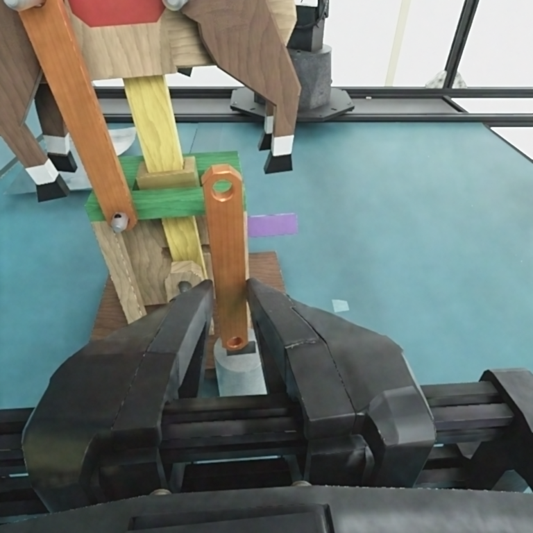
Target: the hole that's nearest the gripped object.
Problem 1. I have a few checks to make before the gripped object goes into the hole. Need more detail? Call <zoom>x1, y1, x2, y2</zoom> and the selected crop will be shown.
<zoom>190, 260, 310, 380</zoom>
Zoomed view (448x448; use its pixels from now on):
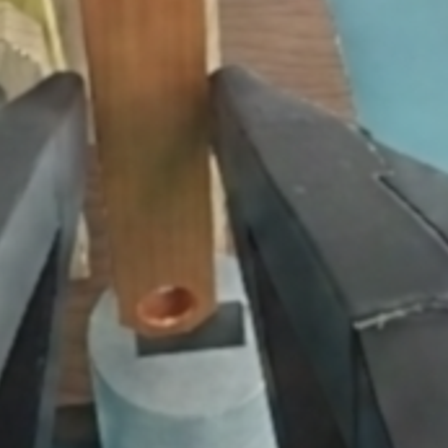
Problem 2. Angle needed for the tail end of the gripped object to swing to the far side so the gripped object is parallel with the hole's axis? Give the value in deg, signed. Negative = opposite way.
1
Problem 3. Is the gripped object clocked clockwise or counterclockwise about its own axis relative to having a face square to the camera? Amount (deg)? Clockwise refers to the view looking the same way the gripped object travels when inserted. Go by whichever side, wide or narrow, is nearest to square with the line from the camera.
counterclockwise, 4°
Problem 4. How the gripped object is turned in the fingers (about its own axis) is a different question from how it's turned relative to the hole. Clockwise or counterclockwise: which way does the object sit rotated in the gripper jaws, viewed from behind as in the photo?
Counterclockwise
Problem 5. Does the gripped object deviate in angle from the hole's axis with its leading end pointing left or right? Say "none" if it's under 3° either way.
none
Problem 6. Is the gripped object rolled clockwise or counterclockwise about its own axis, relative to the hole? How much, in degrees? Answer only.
counterclockwise, 4°
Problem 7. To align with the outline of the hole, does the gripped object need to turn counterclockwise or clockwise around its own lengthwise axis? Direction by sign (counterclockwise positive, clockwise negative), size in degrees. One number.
-4
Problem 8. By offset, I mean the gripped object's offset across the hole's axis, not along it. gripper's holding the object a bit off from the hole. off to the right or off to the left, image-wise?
to the left
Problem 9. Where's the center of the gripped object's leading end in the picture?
(167, 318)
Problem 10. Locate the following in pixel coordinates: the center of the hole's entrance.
(188, 328)
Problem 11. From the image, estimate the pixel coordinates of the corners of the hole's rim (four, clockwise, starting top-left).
(131, 310), (241, 299), (247, 346), (133, 358)
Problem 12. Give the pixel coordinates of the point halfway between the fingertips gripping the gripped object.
(148, 68)
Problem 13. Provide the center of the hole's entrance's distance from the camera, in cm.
20.4 cm
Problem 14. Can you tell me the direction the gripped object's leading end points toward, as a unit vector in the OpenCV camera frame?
[-0.01, 0.74, 0.67]
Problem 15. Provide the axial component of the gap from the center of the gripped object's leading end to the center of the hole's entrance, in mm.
3.2 mm
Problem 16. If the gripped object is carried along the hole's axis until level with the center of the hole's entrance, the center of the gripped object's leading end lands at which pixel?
(168, 331)
